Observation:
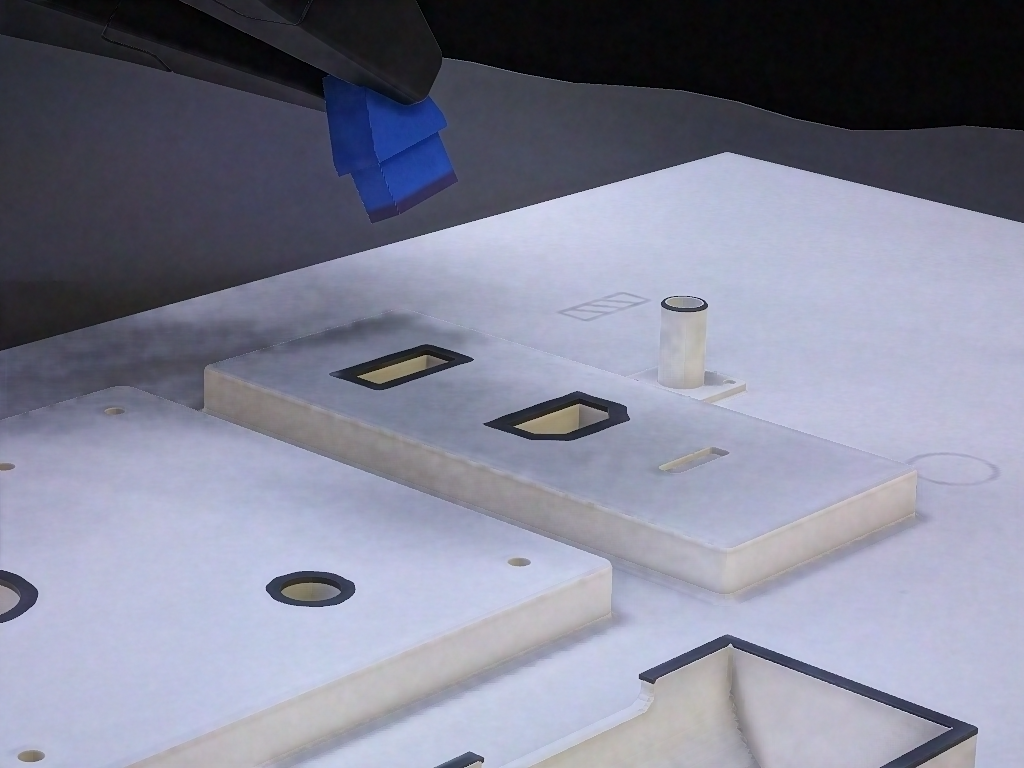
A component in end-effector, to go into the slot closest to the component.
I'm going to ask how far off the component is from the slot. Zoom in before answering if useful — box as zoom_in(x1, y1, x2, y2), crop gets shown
zoom_in(60, 0, 570, 510)
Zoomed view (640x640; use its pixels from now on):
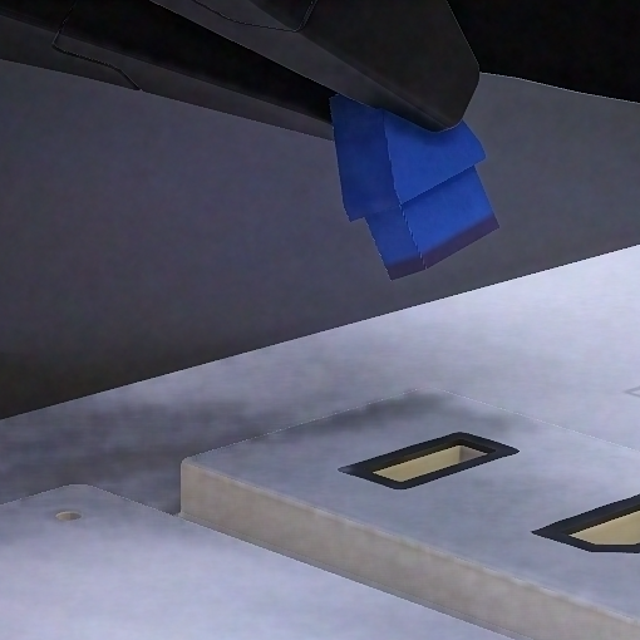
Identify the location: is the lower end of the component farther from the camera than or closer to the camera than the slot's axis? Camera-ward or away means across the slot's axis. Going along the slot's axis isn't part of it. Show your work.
Leading end at [446, 253], slot at [430, 459]
Gap along the axis ≈ 28.3 mm
Pushed straight in, it lands at [443, 449]
Its miss has a component of 10.5 px farther from the camera
Scale that way ≈ 2.31 px/mm
Offset = 10.5 / 2.31 = 4.5 mm
So: farther
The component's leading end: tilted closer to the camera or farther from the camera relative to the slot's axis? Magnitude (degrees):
closer, 9°
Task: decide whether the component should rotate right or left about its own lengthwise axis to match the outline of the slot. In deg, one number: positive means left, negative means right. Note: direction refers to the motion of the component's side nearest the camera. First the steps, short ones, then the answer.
Across its leading end, its midline runs from [428, 259] to [463, 248]
Matched to the slot, that would run from [430, 258] to [461, 249]
So it's rolled about 10° right
So: 10
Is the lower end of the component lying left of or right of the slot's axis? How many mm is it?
right, 1.7 mm
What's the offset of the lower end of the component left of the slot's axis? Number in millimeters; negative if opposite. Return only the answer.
-1.7
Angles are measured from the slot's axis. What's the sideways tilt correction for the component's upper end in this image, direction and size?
Right, 23°
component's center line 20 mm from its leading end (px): [389, 118]
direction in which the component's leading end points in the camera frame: [0.38, 0.91, 0.17]
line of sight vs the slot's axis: 71°
